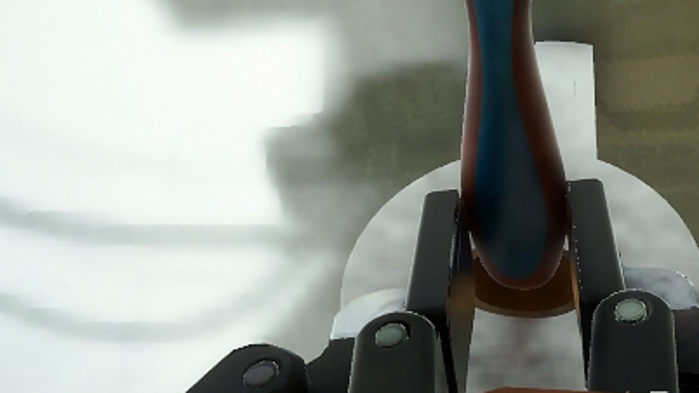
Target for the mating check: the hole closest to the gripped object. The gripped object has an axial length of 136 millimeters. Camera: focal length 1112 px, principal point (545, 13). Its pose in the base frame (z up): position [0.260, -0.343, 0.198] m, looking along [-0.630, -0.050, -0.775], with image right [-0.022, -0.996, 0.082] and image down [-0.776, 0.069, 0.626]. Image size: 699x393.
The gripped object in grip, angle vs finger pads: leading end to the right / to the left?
Left
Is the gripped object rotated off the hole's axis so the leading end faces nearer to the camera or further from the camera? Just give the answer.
Further
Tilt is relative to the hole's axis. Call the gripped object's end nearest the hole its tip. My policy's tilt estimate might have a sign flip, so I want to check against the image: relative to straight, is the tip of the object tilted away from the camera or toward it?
The tip is tilted away from the camera.
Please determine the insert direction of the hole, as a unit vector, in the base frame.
[-1.00, 0.00, 0.00]
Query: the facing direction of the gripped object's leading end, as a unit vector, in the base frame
[-1.00, -0.01, -0.08]
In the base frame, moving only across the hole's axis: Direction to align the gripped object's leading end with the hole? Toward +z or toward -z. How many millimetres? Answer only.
-z, 3.3 mm
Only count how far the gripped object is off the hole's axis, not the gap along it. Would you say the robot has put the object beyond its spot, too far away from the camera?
No
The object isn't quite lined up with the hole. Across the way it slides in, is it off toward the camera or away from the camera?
toward
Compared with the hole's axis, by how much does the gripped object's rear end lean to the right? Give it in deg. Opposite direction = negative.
0
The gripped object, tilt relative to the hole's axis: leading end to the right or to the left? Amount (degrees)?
0°
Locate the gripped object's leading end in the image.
(521, 282)
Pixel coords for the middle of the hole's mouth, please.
(523, 278)
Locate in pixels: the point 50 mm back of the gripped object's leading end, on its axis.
(509, 117)
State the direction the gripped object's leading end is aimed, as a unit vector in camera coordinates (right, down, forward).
[0.02, 0.73, 0.69]
